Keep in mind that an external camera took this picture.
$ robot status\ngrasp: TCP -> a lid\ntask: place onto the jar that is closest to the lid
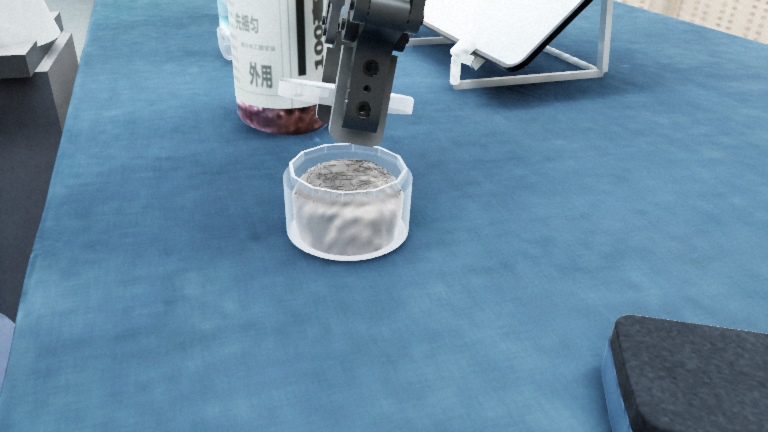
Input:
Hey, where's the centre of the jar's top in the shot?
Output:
x=348, y=165
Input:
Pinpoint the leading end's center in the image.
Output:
x=345, y=103
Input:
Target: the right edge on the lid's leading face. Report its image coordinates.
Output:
x=411, y=113
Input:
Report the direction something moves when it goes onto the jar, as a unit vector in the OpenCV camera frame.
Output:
[-0.03, 0.87, 0.49]
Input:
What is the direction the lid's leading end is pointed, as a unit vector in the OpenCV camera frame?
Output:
[-0.15, 0.96, 0.23]
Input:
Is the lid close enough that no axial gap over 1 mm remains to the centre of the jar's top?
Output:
No
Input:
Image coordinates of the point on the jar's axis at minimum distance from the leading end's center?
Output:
x=348, y=111
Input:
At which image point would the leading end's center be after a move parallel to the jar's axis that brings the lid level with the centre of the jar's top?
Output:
x=345, y=156
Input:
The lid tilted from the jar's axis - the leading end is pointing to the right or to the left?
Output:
Left
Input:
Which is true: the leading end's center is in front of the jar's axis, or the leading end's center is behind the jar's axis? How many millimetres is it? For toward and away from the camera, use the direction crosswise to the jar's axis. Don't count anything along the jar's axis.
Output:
Behind, 10.4 mm
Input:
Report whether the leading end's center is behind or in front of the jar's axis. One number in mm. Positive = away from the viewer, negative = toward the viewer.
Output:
10.4
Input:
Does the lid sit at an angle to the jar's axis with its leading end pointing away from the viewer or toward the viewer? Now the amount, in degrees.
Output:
Toward, 16°
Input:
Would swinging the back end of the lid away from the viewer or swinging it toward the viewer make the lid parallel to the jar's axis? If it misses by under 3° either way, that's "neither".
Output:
Toward
